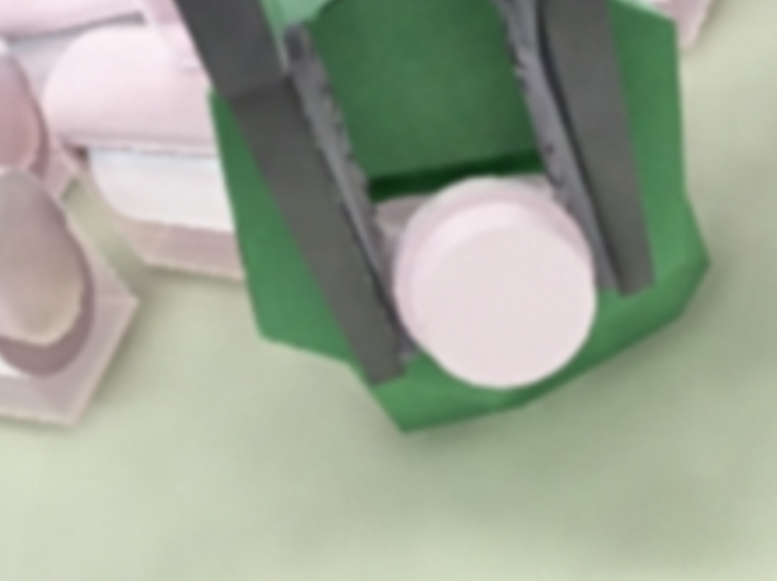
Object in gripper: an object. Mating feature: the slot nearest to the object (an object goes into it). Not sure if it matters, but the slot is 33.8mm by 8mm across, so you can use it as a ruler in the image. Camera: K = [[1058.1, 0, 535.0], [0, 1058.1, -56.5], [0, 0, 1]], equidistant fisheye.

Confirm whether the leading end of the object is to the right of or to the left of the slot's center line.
Left
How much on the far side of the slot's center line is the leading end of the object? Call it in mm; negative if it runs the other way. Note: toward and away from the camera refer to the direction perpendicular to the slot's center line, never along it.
0
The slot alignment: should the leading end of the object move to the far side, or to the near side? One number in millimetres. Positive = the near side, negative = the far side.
0
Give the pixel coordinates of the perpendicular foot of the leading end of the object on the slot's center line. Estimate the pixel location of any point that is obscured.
(465, 189)
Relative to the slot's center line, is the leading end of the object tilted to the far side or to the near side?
Far side
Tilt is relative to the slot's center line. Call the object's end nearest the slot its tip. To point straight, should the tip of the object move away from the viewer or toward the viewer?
toward
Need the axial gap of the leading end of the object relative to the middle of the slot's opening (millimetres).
1 mm
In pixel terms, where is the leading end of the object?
(454, 197)
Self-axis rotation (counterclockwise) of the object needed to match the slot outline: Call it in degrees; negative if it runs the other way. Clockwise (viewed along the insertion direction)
-1
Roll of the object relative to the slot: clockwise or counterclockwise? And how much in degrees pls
Counterclockwise, 1°
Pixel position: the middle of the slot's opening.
(464, 188)
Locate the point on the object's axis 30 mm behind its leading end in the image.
(492, 276)
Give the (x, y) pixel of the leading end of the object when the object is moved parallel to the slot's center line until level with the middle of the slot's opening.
(454, 195)
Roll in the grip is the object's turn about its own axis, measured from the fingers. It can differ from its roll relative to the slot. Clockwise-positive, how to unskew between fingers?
-9°
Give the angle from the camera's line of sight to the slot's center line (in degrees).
25°
